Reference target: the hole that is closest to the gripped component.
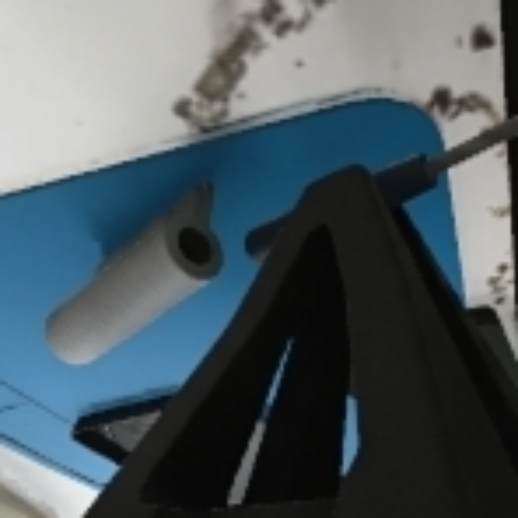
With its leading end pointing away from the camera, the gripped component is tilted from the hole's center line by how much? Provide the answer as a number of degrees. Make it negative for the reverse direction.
5
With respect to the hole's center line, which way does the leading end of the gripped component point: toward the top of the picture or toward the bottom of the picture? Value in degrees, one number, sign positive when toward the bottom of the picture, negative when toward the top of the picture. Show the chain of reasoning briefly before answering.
Leading end at (254, 247)
50 mm back along its center line: (445, 162)
If it were straight, that would be at (430, 127)
The difference has a component of 36.2 px toward the bottom of the picture
At about 5.19 px/mm, that's 36.2 / 5.19 = 7.0 mm
Its rear end leans asin(7.0 / 50) = 8° that way, so its leading end points toward the top of the picture
Final answer: -8
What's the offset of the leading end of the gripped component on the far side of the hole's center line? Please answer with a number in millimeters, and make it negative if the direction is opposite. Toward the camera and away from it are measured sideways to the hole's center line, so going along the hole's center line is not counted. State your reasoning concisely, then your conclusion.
Leading end at (254, 247), hole at (195, 245)
Gap along the axis ≈ 8.3 mm
Pushed straight in, it lands at (230, 263)
Its miss has a component of 18.7 px further from the camera
Scale that way ≈ 2.82 px/mm
Offset = 18.7 / 2.82 = 6.6 mm
Final answer: 6.6
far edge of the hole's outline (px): (207, 238)
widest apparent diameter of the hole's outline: 43 px
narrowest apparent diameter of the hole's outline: 29 px
